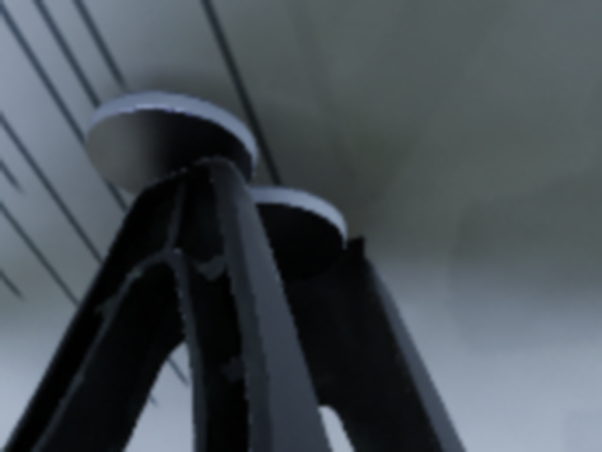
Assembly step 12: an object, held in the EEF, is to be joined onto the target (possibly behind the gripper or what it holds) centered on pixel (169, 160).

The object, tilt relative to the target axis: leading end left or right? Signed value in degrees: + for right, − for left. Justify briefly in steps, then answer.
Leading end at (263, 224)
10 mm back along its center line: (262, 296)
If it were straight, that would be at (253, 296)
The difference has a component of 8.8 px right
At about 8.52 px/mm, that's 8.8 / 8.52 = 1.0 mm
Its tail end leans asin(1.0 / 10) = 6° that way, so its leading end points left
Answer: -6
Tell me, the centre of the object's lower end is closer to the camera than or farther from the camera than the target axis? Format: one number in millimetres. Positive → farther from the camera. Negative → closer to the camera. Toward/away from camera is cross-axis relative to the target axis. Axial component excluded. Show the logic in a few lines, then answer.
Leading end at (263, 224), target at (169, 160)
Gap along the axis ≈ 0.9 mm
Pushed straight on, it lands at (264, 217)
Its miss has a component of 42.0 px farther from the camera
Scale that way ≈ 4.51 px/mm
Offset = 42.0 / 4.51 = 9.3 mm
Answer: 9.3
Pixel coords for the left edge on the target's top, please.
(82, 146)
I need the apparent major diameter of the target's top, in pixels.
175
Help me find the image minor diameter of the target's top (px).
96
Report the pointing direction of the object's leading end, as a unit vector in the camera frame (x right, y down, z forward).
[0.03, -0.87, 0.49]
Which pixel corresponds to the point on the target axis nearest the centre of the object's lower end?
(167, 166)
